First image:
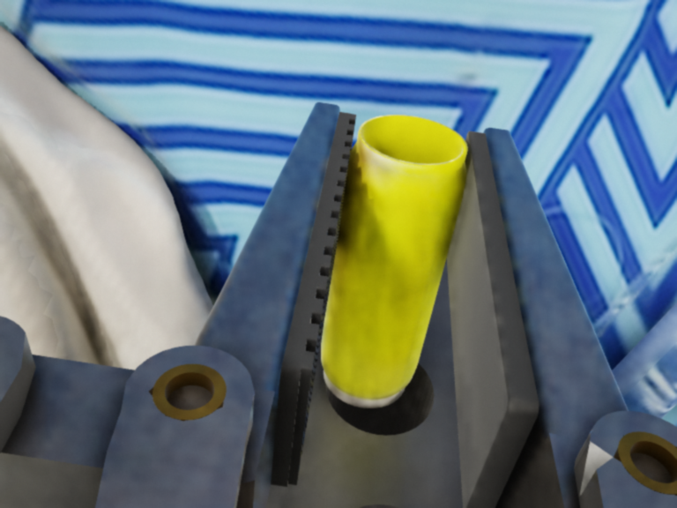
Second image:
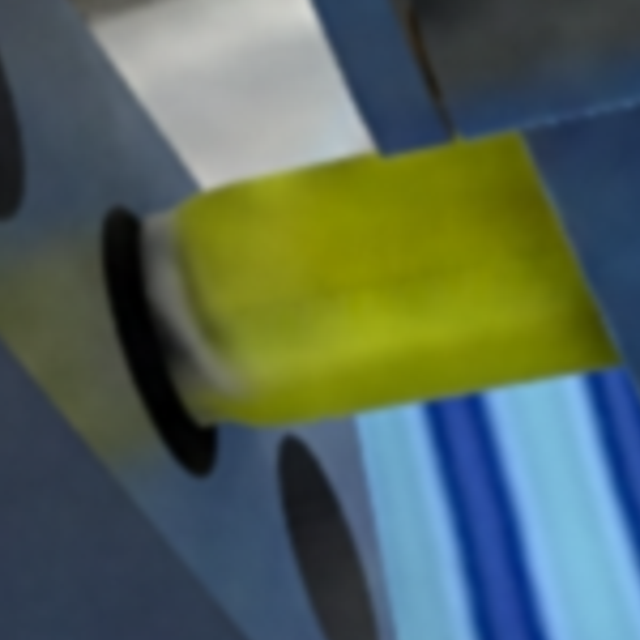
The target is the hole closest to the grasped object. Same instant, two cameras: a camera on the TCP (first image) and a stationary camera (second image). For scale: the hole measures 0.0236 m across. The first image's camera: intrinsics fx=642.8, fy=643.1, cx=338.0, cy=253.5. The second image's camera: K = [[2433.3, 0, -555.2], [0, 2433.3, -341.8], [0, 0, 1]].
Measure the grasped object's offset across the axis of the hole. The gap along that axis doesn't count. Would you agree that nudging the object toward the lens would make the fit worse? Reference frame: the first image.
No

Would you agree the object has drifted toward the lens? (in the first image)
No

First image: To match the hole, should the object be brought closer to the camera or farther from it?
Closer

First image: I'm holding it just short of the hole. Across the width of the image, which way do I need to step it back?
To the right.

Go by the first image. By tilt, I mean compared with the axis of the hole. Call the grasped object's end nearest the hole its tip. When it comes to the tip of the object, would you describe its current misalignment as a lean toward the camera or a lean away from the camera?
Toward

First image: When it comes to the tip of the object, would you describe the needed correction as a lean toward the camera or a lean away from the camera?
Away
